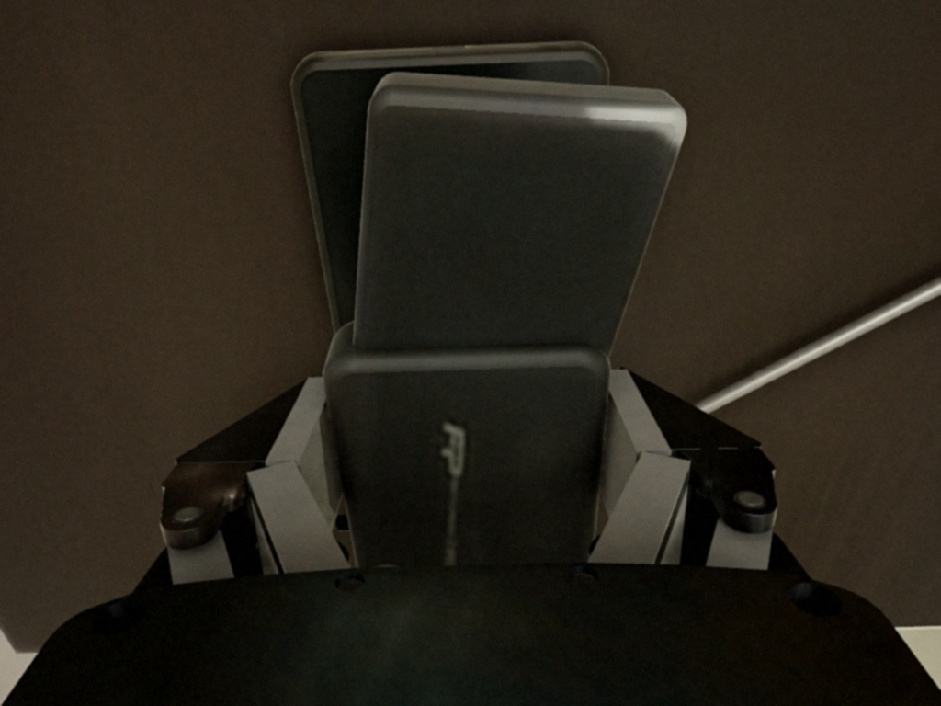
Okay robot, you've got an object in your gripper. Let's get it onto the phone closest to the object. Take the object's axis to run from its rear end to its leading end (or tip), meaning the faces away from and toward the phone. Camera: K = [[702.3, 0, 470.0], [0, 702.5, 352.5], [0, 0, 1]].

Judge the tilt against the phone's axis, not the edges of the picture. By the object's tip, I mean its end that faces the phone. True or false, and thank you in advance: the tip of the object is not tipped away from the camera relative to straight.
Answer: False

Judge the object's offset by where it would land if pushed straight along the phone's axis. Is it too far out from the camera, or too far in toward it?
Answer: Too far in toward the camera, 12.5 mm.

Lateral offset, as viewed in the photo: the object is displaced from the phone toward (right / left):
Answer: Right

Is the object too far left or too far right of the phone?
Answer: right
